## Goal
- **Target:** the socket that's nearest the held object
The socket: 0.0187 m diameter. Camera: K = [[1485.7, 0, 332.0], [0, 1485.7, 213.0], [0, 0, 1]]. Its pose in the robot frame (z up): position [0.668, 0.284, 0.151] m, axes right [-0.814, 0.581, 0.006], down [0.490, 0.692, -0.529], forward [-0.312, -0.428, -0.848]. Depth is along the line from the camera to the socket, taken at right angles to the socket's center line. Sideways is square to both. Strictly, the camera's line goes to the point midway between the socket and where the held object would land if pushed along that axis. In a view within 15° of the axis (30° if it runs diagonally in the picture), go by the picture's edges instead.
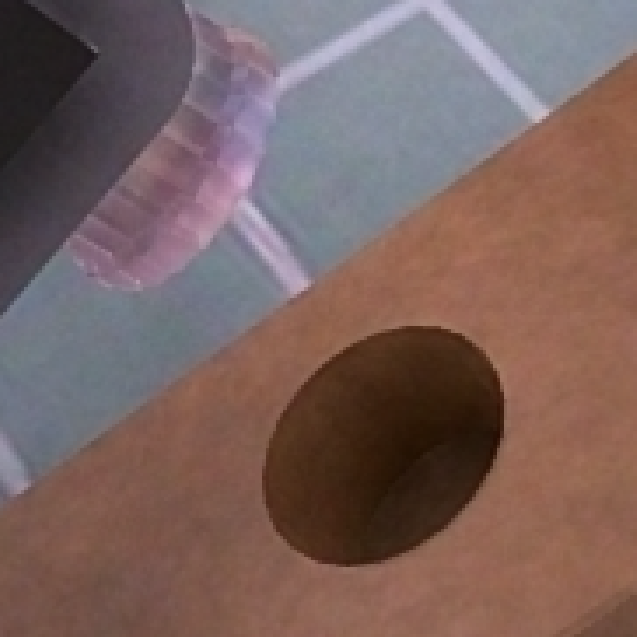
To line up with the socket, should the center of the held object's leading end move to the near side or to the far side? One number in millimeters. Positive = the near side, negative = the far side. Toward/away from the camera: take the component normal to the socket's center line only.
0.0
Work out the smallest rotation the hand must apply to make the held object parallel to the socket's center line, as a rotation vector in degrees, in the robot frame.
[-11, -15, -3]
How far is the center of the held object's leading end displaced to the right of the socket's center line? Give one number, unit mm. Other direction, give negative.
2.8
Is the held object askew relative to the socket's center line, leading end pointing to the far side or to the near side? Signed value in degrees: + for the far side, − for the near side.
-10
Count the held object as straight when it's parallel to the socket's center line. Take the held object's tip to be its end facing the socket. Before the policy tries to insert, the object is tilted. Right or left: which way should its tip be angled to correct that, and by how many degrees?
Left, 15 degrees
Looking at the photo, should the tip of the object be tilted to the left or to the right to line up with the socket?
To the left.
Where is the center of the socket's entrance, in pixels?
[379, 439]
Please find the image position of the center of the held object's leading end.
[192, 168]
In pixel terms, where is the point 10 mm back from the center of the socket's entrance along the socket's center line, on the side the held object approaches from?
[306, 361]
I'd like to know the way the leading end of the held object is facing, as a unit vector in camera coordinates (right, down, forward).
[0.74, 0.47, 0.48]
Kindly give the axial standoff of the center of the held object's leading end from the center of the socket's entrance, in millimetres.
27.1
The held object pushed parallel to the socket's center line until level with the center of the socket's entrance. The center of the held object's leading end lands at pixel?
[409, 412]
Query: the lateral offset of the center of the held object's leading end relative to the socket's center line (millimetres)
2.8
